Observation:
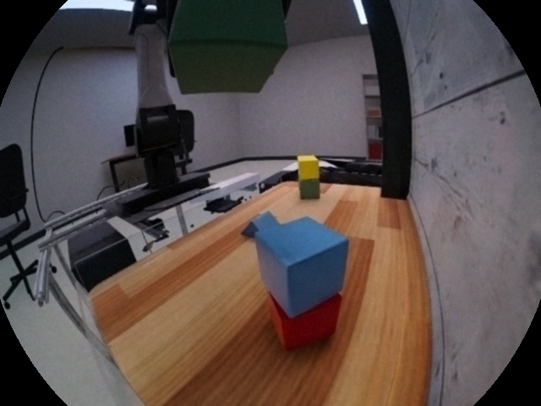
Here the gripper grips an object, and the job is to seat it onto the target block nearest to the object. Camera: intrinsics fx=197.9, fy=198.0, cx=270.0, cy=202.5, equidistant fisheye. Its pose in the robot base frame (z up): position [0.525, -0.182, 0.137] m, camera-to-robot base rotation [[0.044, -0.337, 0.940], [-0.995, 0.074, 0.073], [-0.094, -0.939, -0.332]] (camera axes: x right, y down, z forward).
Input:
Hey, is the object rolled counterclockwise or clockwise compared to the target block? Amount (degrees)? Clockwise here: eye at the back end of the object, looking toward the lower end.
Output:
Clockwise, 7.6 degrees

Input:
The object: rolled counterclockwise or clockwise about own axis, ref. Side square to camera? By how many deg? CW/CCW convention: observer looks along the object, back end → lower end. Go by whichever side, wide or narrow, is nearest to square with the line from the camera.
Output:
Counterclockwise, 5.1 degrees

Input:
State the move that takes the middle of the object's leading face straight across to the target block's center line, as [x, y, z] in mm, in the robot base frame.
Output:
[13.9, -19.0, 0.0]

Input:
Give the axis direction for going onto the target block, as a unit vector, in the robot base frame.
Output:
[0.00, 0.00, -1.00]

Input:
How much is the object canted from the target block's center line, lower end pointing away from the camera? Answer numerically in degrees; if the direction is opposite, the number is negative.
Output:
-13.1

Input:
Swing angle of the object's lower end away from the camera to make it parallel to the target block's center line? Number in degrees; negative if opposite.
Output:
13.1

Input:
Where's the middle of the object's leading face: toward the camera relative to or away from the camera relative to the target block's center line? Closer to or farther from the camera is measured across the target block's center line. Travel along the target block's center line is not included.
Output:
Toward

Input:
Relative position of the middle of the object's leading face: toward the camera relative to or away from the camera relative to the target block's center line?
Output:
Toward

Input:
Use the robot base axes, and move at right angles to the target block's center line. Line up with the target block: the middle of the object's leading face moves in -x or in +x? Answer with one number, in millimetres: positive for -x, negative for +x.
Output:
-13.9
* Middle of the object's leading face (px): (224, 73)
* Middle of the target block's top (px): (299, 235)
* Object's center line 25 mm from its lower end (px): (225, 18)
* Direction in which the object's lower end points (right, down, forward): [0.07, 0.99, 0.11]
